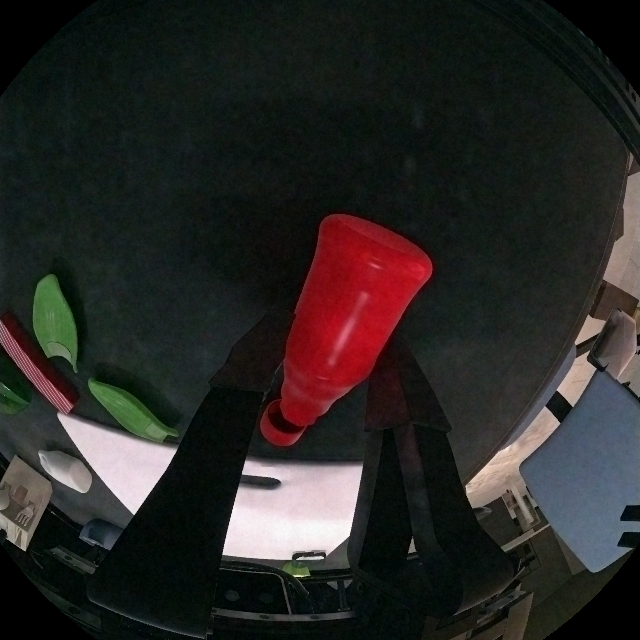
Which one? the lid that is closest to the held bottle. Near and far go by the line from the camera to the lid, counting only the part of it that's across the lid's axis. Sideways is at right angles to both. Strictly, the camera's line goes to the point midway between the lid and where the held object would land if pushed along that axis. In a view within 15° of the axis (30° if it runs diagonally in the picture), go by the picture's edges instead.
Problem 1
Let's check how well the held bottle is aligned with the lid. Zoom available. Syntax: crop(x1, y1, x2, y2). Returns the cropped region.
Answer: crop(160, 270, 410, 520)
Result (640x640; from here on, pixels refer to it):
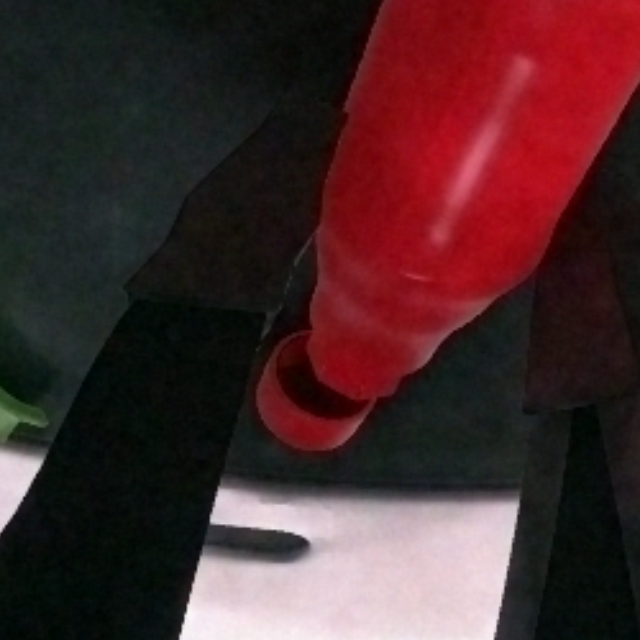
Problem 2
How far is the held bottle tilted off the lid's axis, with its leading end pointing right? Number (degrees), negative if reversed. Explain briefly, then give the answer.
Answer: Leading end at (356, 358)
50 mm back along its center line: (487, 88)
If it were straight, that would be at (511, 101)
The difference has a component of 27.1 px left
At about 9.22 px/mm, that's 27.1 / 9.22 = 2.9 mm
Its rear end leans asin(2.9 / 50) = 3° that way, so its leading end points right
Answer: +3
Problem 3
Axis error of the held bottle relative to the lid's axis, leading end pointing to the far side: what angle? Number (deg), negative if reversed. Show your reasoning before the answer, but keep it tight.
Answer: Leading end at (356, 358)
50 mm back along its center line: (487, 88)
If it were straight, that would be at (511, 101)
The difference has a component of 0.2 px to the far side
At about 4.05 px/mm, that's 0.2 / 4.05 = 0.0 mm
Its rear end leans asin(0.0 / 50) = 0° that way
Answer: 0
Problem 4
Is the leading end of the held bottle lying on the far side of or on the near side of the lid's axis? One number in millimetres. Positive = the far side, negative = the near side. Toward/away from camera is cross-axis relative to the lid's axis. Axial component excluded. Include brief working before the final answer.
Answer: Leading end at (356, 358), lid at (325, 374)
Gap along the axis ≈ 17.8 mm
Pushed straight in, it lands at (322, 412)
Its miss has a component of 34.0 px to the near side
Scale that way ≈ 4.58 px/mm
Offset = 34.0 / 4.58 = 7.4 mm
Answer: -7.4
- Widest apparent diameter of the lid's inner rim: 98 px
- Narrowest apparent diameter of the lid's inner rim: 76 px
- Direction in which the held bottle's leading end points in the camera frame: [-0.33, 0.79, 0.52]
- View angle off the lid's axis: 37 degrees
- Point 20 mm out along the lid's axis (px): (363, 310)
